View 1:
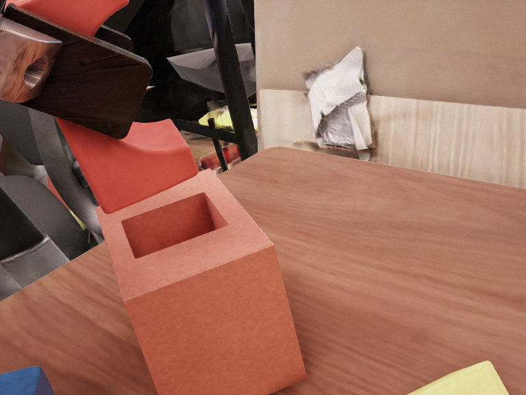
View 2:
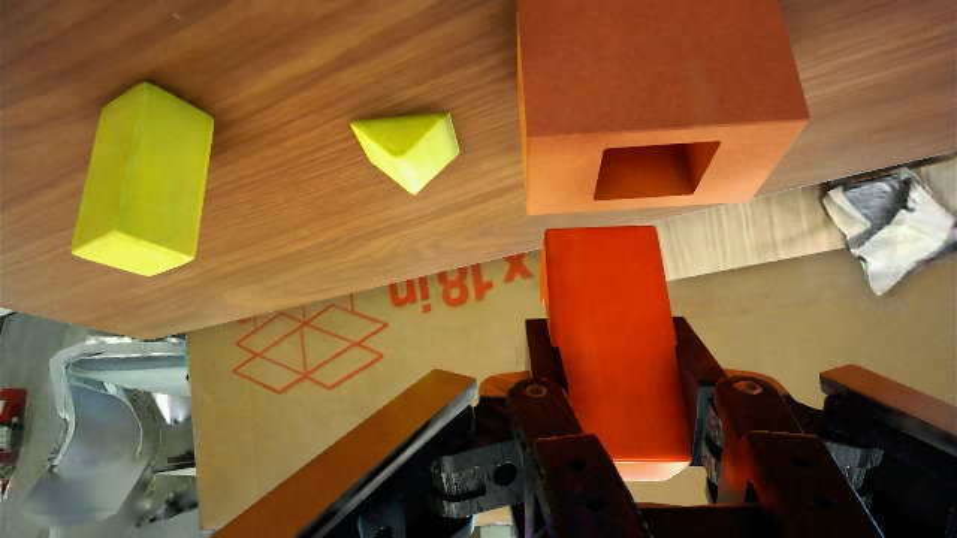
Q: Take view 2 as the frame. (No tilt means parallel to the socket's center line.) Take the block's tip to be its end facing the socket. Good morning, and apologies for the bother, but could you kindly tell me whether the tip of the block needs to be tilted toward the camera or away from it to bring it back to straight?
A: Toward
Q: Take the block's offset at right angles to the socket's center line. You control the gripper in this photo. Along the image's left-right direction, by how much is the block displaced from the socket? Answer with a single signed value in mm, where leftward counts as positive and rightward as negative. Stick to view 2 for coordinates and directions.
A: +19 mm
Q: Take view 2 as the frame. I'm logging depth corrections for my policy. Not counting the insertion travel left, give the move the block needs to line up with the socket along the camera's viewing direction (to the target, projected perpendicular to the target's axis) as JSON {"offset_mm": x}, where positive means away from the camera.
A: {"offset_mm": 9}
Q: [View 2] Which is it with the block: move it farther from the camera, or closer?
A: Move it farther from the camera, 9 mm.
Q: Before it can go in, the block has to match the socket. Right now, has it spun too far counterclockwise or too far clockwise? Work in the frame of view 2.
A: clockwise
